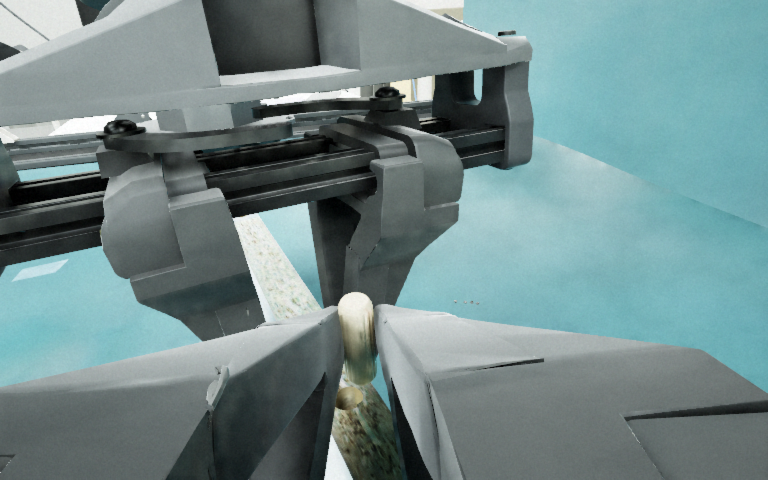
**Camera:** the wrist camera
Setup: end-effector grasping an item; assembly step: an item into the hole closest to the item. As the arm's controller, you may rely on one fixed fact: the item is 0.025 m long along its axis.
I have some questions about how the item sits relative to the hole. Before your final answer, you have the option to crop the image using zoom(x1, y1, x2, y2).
zoom(280, 280, 450, 450)
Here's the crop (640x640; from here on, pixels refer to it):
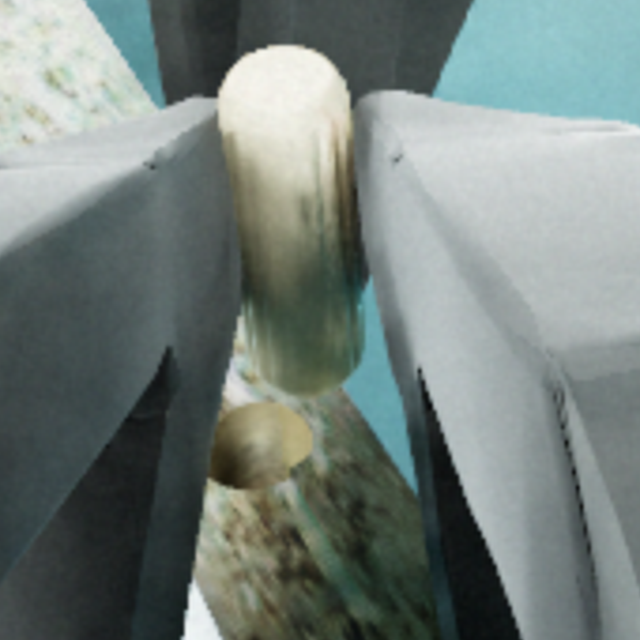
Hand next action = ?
Tilt the item's back end 6.7 deg away from the camera, pivoting on its leading end. Shift the item 4 mm left and 1 mm away from the camera. Then guide it straight in.
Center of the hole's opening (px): (255, 444)
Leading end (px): (307, 365)
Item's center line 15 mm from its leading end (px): (292, 196)
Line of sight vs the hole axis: 47.2 deg
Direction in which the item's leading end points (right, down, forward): [0.04, 0.85, 0.52]
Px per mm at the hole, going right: 14.7
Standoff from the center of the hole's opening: 7 mm
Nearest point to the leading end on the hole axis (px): (246, 364)
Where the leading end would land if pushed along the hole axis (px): (315, 445)
